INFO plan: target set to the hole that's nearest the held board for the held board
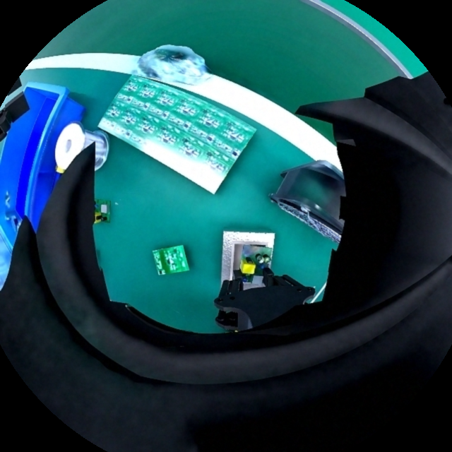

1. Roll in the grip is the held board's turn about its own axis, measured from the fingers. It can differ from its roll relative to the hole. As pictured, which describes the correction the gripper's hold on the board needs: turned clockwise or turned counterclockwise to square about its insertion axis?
It needs to be turned counterclockwise.
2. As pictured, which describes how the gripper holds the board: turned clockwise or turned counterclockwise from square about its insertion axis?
It's held turned clockwise from square.
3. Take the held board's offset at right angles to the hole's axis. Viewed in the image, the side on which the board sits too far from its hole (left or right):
Right
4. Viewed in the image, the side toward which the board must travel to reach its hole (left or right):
Left
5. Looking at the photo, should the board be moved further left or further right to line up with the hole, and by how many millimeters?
Further left, 6.4 mm
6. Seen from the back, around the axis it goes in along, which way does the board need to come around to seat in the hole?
Counterclockwise
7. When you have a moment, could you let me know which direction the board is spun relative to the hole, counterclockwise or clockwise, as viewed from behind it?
Clockwise
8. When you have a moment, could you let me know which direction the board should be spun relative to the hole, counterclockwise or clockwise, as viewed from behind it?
Counterclockwise
